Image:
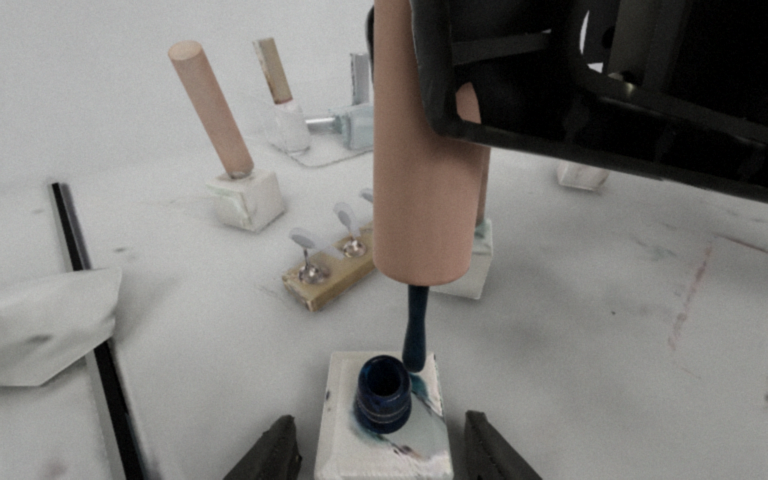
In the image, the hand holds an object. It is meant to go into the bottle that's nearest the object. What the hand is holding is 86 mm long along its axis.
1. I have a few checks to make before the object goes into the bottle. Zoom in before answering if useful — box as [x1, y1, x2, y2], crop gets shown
[330, 220, 530, 420]
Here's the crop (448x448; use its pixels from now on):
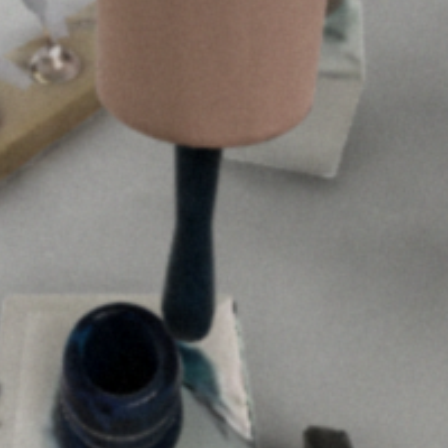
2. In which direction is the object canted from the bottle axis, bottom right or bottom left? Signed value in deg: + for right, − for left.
1.3
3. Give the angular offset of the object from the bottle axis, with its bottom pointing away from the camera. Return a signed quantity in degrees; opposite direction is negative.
-12.3
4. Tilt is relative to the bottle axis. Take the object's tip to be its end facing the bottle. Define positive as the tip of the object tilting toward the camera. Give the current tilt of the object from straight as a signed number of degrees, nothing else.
12.3
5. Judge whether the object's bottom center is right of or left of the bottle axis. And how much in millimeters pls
right, 6.0 mm
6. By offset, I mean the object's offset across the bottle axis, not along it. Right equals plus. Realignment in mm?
-6.0 mm
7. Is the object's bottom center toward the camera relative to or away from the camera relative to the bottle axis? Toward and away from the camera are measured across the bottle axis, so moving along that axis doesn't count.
toward
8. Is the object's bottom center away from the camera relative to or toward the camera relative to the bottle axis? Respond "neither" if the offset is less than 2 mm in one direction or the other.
neither
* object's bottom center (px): (186, 330)
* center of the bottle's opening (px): (120, 351)
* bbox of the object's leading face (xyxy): [162, 310, 211, 351]
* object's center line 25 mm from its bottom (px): (202, 87)
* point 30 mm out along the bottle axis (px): (122, 136)
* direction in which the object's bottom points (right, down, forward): [0.00, 0.90, 0.44]
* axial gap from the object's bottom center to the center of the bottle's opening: 6.5 mm
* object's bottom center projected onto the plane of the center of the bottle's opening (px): (182, 365)
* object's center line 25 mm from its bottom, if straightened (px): (211, 135)
